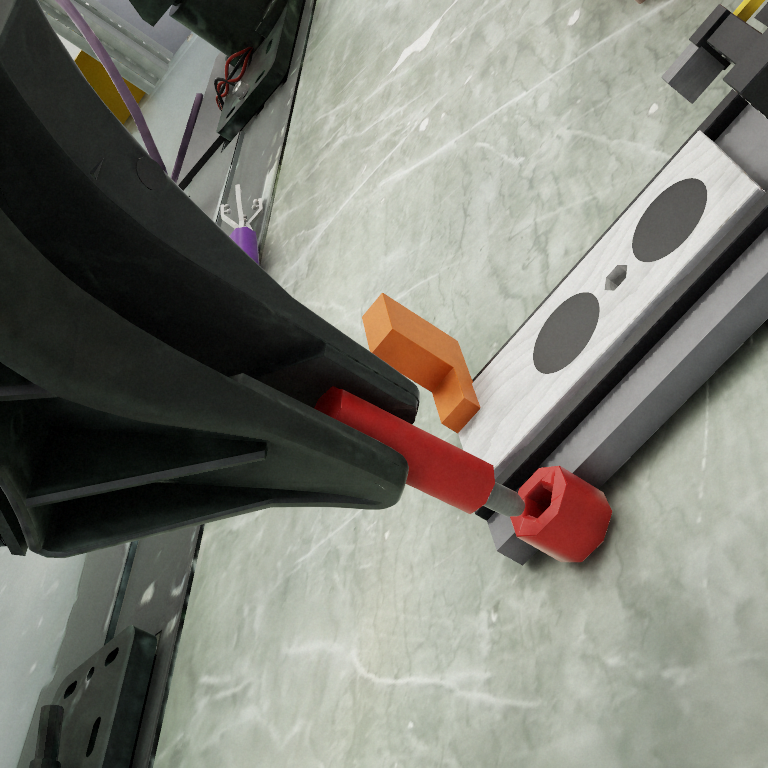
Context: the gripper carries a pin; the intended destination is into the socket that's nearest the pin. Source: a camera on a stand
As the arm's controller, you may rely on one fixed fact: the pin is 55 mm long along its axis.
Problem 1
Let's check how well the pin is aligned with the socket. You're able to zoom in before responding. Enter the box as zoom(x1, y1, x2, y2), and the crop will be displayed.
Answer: zoom(400, 430, 560, 590)
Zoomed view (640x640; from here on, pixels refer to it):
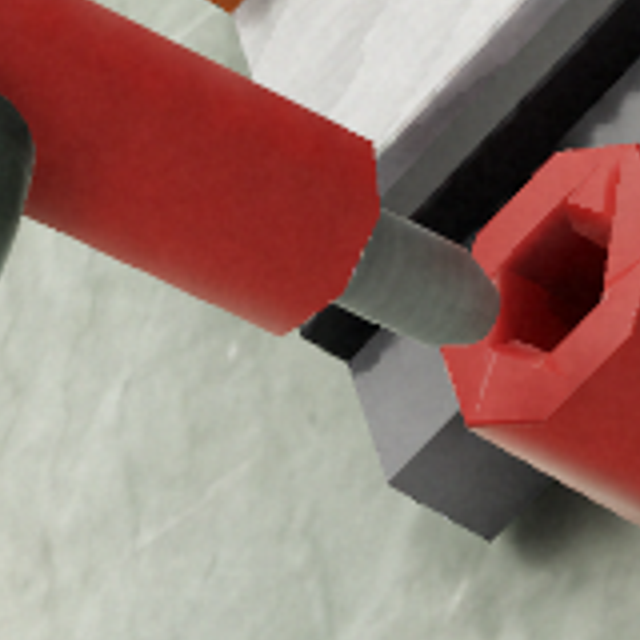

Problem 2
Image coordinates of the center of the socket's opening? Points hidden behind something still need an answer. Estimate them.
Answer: (549, 283)

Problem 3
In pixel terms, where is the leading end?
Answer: (481, 315)

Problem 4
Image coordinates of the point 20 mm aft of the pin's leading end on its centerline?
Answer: (213, 184)

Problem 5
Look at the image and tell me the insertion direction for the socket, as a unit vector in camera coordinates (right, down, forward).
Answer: [0.78, 0.47, 0.41]

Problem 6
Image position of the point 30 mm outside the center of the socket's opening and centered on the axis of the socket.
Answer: (158, 51)

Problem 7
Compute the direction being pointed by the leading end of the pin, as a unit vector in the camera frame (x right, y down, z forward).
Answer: [0.79, 0.41, 0.45]

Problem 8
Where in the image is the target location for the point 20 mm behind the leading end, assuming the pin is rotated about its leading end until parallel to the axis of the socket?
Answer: (216, 161)

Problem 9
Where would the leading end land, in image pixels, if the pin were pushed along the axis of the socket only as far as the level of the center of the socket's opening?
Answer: (549, 355)

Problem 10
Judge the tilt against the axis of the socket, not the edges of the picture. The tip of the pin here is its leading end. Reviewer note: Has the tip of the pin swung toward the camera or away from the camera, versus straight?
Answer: The tip has swung 3° away from the camera.

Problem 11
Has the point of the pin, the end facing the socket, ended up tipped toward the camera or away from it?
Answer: Away from it

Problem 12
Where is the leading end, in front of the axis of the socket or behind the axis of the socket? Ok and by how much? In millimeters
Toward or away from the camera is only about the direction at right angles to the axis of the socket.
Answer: in front, 3.7 mm

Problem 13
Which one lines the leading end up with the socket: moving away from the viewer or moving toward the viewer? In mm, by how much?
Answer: away, 3.7 mm

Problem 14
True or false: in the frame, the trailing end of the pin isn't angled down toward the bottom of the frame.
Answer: False

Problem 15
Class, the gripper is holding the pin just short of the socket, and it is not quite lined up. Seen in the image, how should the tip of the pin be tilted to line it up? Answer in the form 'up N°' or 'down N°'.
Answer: down 3°

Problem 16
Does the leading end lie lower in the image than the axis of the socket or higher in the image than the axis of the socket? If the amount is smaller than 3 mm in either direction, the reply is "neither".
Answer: lower
